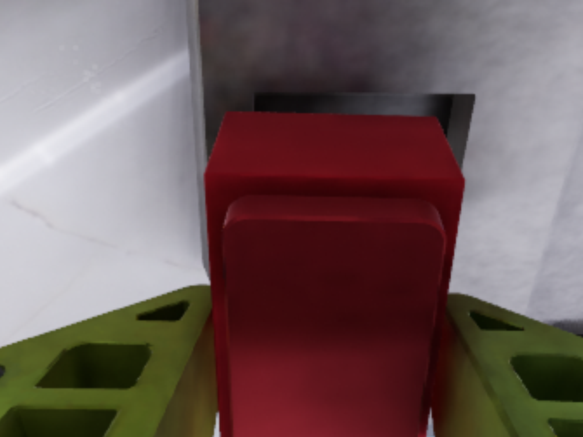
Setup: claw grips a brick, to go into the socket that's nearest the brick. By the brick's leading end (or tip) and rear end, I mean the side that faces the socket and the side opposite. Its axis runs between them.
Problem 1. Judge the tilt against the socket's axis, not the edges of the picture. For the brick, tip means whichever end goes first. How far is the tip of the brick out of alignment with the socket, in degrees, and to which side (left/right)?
3.6 degrees, right
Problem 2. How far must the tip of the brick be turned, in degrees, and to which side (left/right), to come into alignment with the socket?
3.6 degrees, left
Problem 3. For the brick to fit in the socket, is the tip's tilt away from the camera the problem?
Yes
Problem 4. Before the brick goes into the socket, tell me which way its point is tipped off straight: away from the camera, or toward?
Away
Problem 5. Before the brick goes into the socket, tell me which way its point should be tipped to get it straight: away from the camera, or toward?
Toward
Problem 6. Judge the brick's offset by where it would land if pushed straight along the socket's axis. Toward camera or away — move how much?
3.2 mm away from the camera.
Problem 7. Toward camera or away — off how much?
3.2 mm toward the camera.
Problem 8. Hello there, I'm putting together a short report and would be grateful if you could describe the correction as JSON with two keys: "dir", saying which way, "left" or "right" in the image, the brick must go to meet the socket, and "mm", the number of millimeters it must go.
{"dir": "right", "mm": 5.5}
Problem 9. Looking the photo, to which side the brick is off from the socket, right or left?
Left
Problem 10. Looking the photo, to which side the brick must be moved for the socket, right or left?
Right
